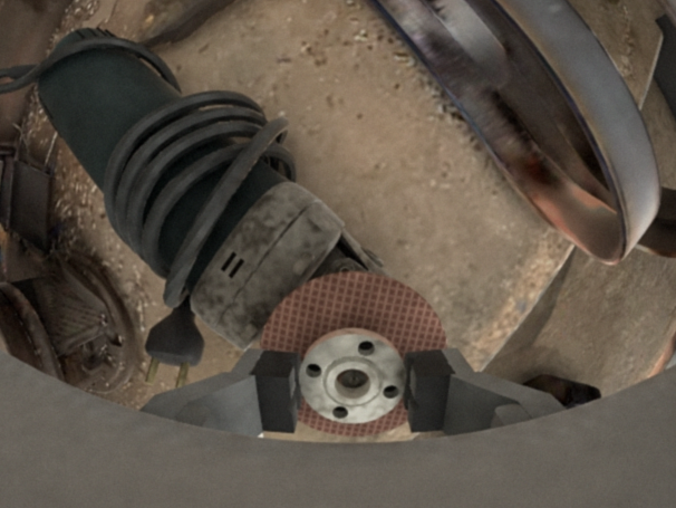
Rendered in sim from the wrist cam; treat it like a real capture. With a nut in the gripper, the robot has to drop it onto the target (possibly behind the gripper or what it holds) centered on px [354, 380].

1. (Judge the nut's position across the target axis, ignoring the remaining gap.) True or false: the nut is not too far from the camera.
True
